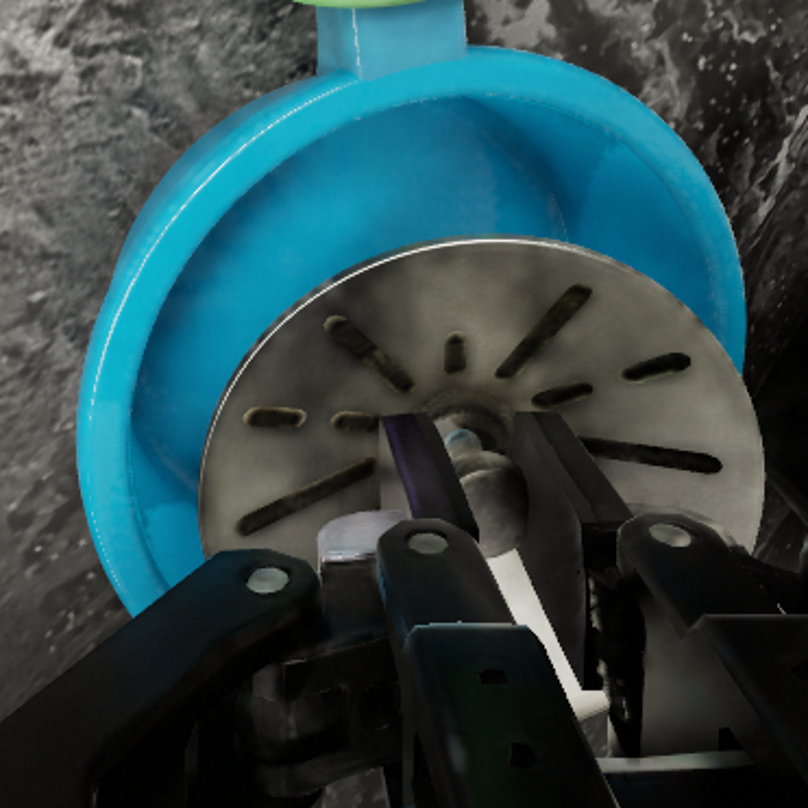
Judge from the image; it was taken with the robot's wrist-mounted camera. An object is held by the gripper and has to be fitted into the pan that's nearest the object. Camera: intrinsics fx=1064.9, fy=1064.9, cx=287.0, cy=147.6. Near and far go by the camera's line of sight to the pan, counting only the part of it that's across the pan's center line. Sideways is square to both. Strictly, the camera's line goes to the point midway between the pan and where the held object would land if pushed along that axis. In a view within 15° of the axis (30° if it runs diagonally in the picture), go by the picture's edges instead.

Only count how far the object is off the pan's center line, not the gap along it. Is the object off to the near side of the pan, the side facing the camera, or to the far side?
far
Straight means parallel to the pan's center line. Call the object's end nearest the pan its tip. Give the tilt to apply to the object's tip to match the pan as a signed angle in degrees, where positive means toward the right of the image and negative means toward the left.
-13°
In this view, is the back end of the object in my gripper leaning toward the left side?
Yes
